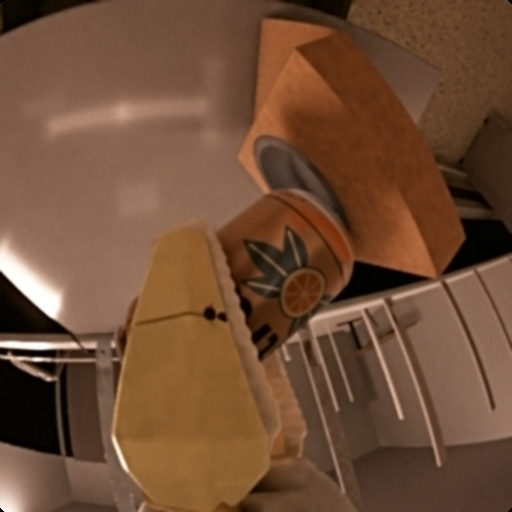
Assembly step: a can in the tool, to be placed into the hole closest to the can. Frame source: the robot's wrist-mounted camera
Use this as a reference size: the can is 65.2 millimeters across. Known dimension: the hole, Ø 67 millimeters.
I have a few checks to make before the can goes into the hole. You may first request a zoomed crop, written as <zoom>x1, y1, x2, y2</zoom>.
<zoom>180, 50, 490, 360</zoom>
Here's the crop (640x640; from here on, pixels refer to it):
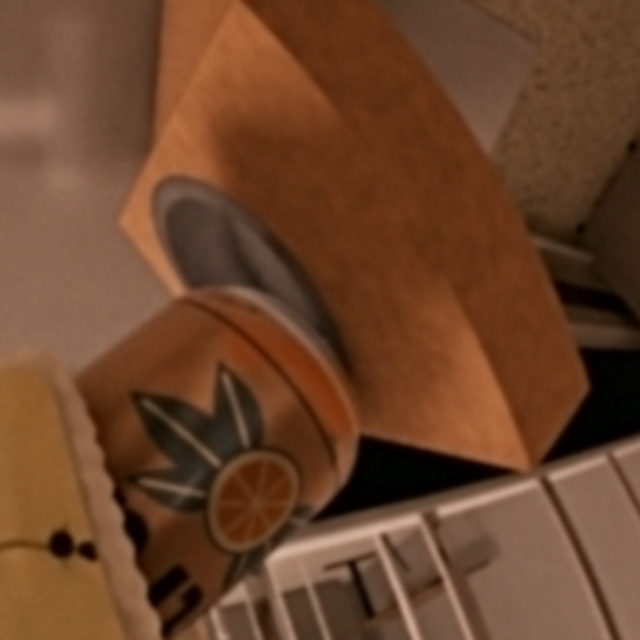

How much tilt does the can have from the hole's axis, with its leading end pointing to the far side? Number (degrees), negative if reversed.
5

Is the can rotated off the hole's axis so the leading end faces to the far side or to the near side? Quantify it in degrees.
5° to the far side

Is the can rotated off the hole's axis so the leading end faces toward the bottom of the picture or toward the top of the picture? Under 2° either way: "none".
none

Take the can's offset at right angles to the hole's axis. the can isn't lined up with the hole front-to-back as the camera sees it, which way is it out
forward, toward the camera

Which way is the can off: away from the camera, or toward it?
toward

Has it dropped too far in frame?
Yes

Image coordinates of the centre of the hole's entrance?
(241, 299)

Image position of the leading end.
(285, 369)

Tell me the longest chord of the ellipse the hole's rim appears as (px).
240

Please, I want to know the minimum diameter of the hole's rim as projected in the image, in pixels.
89

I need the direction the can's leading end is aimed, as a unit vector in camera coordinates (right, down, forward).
[0.76, -0.63, 0.17]

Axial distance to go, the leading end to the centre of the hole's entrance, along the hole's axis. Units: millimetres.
5.0 mm

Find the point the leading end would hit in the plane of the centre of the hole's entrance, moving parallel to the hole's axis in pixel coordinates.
(298, 358)
